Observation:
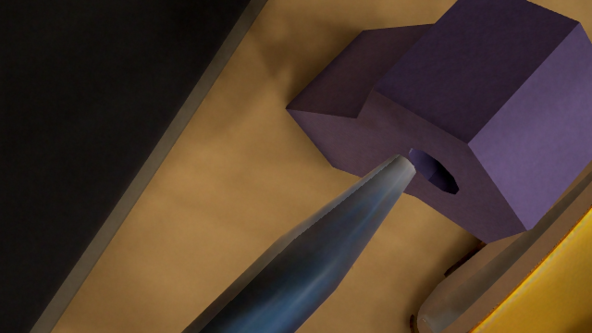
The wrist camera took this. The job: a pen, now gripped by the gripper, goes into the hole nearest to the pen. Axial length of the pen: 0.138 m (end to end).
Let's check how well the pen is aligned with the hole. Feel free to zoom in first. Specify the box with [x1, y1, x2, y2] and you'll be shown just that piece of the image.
[230, 0, 560, 330]
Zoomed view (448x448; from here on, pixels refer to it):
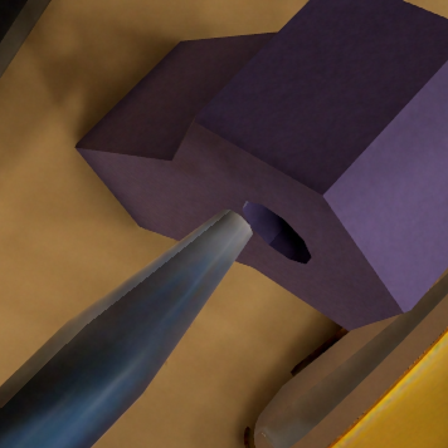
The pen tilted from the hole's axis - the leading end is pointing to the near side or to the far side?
far side
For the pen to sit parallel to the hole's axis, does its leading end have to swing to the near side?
yes
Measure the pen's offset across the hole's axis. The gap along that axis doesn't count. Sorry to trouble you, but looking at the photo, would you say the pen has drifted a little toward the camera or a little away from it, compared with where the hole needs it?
toward
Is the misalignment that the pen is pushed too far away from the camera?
No
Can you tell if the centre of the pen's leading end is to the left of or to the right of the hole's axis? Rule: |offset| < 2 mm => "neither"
left
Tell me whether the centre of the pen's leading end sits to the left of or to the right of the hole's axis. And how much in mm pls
left, 4 mm
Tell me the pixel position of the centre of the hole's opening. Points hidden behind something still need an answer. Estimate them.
(276, 232)
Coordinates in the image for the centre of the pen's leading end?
(236, 223)
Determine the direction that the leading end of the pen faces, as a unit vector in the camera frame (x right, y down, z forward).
[0.67, -0.67, 0.32]
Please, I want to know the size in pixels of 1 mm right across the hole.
9.5
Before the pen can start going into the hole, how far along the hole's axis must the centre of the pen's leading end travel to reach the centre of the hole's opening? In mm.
4 mm
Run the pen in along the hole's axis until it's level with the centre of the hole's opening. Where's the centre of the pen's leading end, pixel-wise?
(263, 195)
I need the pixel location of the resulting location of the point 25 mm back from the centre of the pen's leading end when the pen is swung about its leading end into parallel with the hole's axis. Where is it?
(64, 407)
